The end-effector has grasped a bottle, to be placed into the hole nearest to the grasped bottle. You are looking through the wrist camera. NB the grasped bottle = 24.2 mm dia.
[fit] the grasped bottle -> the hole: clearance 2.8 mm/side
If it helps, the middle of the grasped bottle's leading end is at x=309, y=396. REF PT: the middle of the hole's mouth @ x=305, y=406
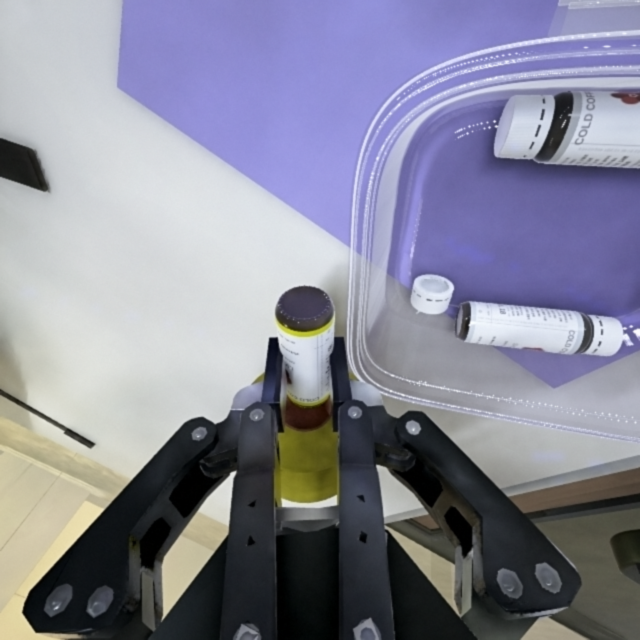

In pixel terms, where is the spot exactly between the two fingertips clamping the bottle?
x=307, y=350
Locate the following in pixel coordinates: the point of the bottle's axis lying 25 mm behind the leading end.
x=307, y=369
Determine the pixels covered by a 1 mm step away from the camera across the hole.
1.5
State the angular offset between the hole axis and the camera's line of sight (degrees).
35
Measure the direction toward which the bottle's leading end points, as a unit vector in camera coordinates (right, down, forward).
[0.00, 0.69, 0.72]
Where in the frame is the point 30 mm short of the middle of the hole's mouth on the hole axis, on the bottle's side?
x=303, y=371
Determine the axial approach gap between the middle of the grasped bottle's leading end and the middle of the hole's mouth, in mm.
12.1
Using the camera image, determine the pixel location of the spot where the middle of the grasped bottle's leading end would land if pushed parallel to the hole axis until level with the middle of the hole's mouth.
x=309, y=409
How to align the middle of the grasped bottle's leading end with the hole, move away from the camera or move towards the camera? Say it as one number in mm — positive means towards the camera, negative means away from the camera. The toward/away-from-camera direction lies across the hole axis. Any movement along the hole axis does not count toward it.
-2.3
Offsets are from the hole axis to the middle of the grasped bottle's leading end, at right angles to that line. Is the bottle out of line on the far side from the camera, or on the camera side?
On the camera side, 2.3 mm.
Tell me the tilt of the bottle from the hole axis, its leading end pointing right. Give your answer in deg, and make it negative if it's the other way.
0
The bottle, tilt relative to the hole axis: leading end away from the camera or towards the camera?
away
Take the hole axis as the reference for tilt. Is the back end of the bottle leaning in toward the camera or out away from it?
toward
